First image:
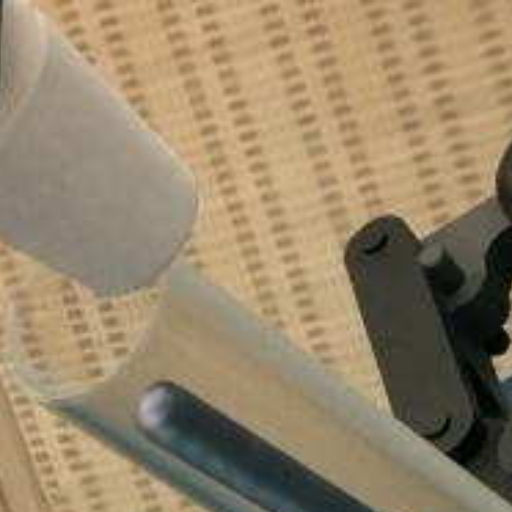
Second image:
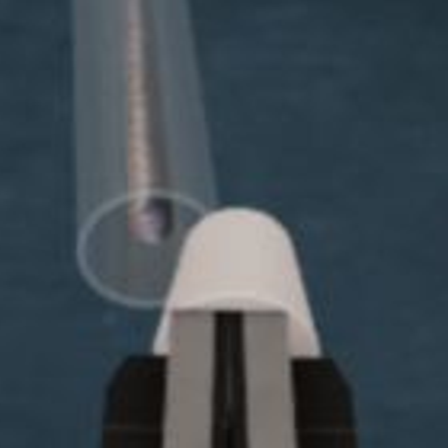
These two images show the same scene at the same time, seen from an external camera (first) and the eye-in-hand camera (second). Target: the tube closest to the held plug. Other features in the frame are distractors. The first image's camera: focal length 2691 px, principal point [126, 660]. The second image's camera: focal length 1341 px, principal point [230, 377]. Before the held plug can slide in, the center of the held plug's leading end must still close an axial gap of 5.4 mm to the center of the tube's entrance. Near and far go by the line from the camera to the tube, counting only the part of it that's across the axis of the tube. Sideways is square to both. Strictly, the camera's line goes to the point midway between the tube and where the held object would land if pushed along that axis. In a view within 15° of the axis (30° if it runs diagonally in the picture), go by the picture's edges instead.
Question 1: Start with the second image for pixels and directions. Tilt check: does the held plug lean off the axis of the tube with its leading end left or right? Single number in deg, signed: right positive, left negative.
6
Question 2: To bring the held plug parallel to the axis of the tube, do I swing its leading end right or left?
left
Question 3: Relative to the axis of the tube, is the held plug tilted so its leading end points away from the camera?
yes
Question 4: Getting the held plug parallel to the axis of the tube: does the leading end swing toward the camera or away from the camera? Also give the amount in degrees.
toward, 6°
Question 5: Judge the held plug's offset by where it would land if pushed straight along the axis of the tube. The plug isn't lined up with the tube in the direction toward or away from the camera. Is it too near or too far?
Too near
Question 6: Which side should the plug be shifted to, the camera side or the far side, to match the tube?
The far side, 2.0 mm.
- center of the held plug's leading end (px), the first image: [144, 232]
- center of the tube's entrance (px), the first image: [79, 309]
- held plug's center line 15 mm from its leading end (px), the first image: [40, 153]
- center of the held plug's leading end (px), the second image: [238, 253]
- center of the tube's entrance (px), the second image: [151, 252]
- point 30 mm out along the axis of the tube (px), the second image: [165, 397]
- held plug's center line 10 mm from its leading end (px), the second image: [237, 293]
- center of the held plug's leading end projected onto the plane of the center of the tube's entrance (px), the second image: [234, 230]
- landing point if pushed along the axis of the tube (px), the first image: [176, 257]
